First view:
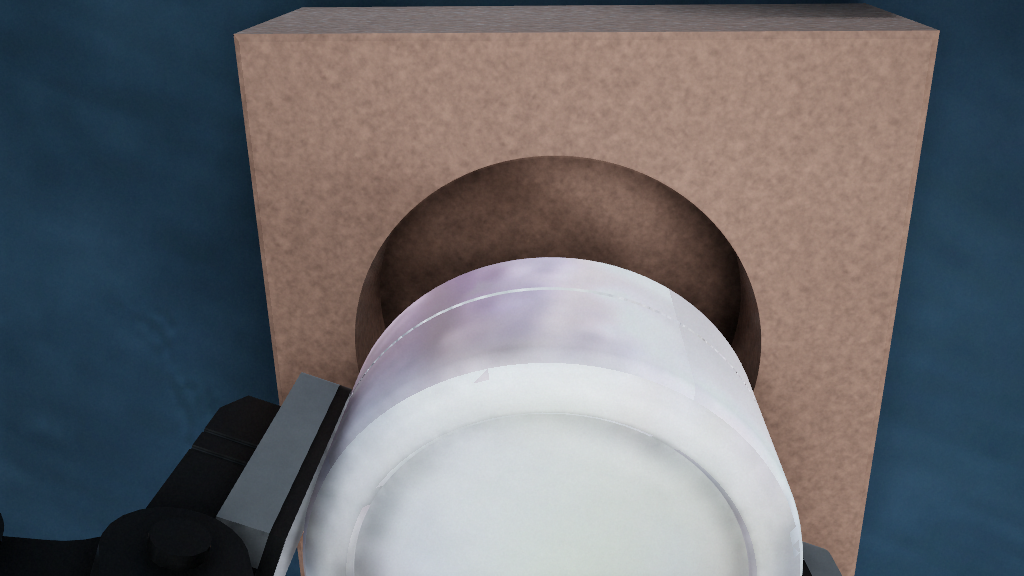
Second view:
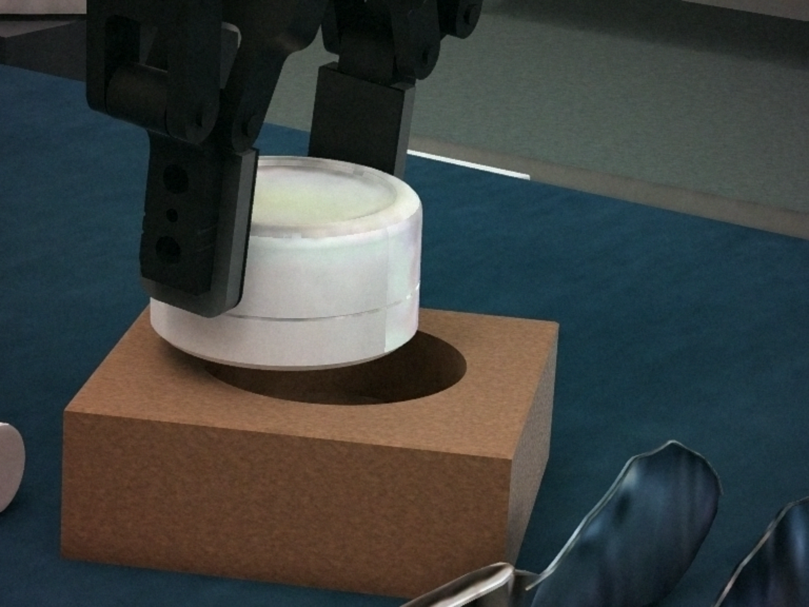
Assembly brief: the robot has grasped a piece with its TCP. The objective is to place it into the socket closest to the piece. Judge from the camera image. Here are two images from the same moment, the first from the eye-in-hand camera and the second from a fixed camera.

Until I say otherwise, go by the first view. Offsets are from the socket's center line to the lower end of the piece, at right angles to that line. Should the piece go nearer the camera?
Yes
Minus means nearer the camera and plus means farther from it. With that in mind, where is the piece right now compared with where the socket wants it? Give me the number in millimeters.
+11.3 mm
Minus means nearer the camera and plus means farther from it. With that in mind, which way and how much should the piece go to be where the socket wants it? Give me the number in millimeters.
-11.3 mm
